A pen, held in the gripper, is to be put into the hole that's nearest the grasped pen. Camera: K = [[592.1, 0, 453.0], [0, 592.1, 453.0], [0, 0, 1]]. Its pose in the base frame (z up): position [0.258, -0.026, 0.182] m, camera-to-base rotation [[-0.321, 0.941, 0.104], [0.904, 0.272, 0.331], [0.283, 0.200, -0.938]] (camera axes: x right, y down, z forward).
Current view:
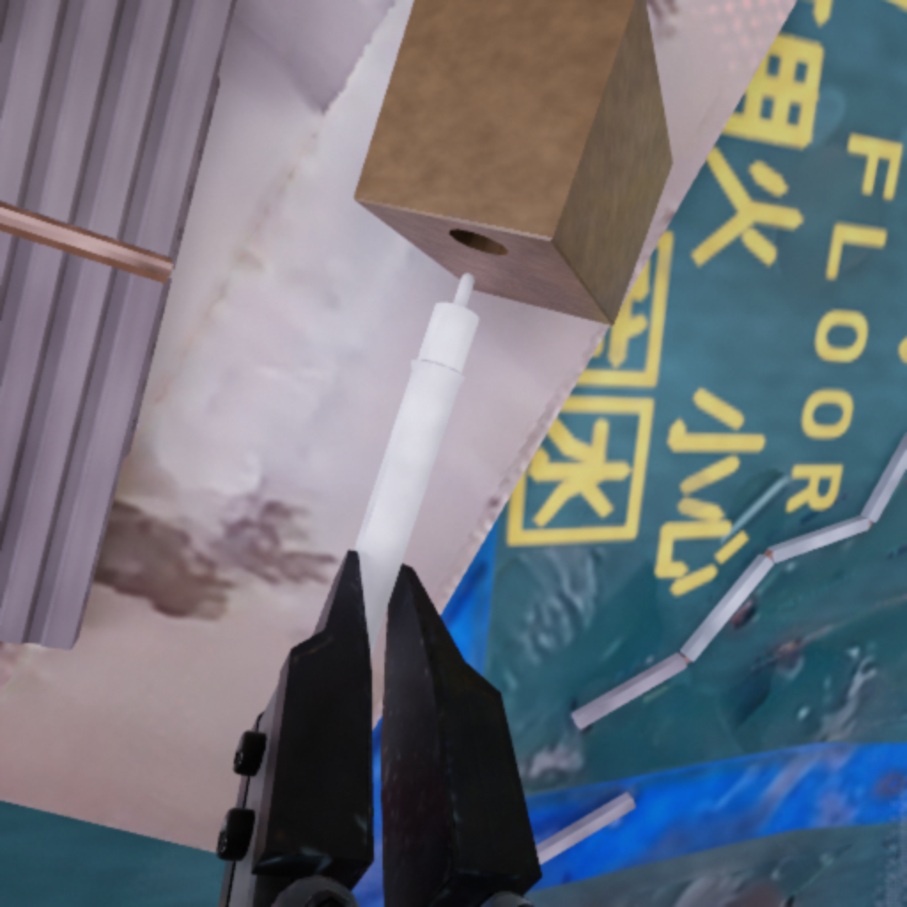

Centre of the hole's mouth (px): (478, 242)
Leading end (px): (469, 273)
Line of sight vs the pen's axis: 70°
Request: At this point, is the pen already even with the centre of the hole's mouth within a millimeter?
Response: No
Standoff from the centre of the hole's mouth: 5.3 mm
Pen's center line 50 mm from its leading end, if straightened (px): (394, 499)
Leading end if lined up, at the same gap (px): (469, 268)
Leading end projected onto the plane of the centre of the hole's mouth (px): (478, 248)
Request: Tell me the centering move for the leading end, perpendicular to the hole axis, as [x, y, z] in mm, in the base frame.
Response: [0.0, -1.6, 4.7]
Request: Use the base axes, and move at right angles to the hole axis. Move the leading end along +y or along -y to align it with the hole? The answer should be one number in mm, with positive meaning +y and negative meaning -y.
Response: -1.6
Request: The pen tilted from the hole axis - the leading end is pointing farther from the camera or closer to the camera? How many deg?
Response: Farther, 9°
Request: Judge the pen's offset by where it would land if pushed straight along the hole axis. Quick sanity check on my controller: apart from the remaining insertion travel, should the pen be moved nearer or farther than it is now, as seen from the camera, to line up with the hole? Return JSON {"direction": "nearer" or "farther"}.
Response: {"direction": "nearer"}
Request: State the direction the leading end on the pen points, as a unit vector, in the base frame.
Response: [-0.99, 0.04, -0.15]
